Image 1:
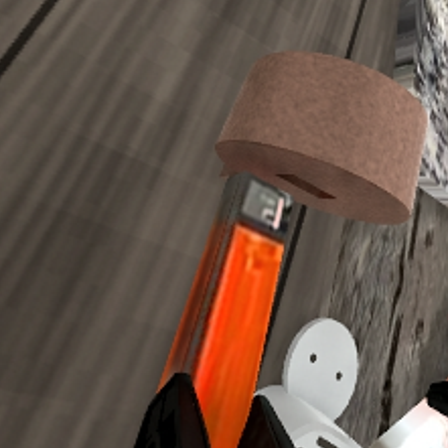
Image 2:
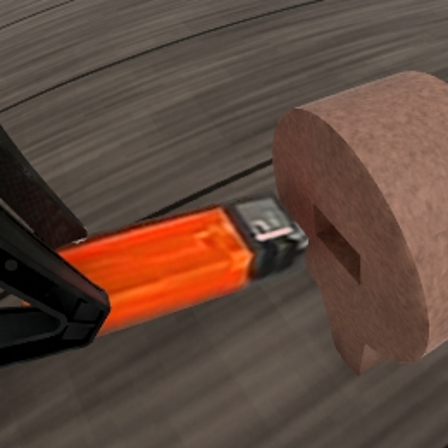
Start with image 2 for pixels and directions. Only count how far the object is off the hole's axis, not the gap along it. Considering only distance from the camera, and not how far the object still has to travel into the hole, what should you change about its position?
Move it closer to the camera
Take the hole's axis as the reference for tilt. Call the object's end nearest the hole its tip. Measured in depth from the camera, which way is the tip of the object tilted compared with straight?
Away from the camera
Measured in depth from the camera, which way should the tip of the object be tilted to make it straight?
Toward the camera
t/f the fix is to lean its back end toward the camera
false
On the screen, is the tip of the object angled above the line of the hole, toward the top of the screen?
No
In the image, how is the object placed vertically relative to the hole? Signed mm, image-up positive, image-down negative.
+9.8 mm
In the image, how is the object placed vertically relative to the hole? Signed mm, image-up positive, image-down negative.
+9.8 mm
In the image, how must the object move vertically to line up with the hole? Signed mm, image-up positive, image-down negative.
-9.8 mm
